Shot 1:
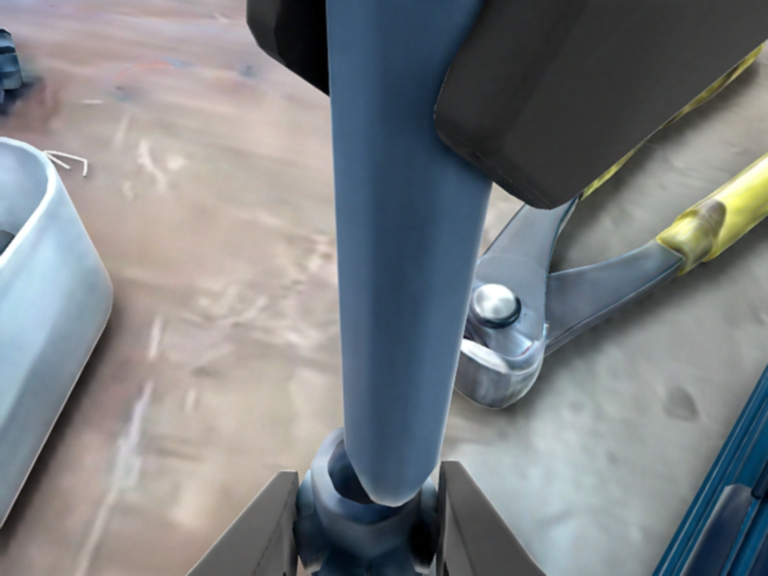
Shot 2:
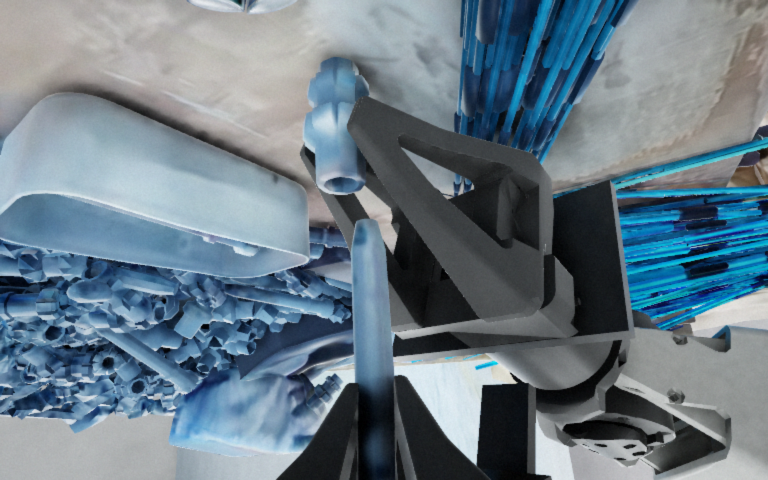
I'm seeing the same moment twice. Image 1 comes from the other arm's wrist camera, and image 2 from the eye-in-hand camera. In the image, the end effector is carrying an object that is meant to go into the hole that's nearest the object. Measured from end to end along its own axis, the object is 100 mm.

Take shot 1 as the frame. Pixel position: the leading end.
(391, 478)
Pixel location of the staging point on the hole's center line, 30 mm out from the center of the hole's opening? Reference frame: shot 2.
(345, 281)
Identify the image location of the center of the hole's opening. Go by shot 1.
(367, 466)
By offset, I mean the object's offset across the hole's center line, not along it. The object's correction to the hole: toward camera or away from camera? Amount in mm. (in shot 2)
Toward camera, 2.6 mm.
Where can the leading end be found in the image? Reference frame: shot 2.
(366, 222)
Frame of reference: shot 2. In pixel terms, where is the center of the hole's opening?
(341, 184)
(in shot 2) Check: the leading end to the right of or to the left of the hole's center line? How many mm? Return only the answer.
7.1 mm right
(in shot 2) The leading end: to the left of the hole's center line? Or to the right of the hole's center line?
right
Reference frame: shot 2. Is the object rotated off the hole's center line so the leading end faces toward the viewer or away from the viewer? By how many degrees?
1° away
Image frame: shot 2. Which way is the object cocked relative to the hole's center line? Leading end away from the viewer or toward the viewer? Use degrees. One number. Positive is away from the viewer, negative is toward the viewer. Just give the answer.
1
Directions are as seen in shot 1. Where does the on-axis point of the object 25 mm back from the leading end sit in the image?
(400, 353)
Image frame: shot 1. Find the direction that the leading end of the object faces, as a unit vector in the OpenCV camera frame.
[-0.02, 0.64, 0.77]
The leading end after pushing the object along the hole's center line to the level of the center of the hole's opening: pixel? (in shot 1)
(388, 517)
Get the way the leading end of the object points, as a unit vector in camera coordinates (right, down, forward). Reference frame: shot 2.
[-0.06, -0.94, 0.32]
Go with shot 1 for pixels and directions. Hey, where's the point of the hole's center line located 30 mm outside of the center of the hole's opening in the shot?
(368, 335)
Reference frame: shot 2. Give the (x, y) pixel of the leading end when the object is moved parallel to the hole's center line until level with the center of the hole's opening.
(364, 187)
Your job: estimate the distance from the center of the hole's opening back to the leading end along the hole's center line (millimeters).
11.7
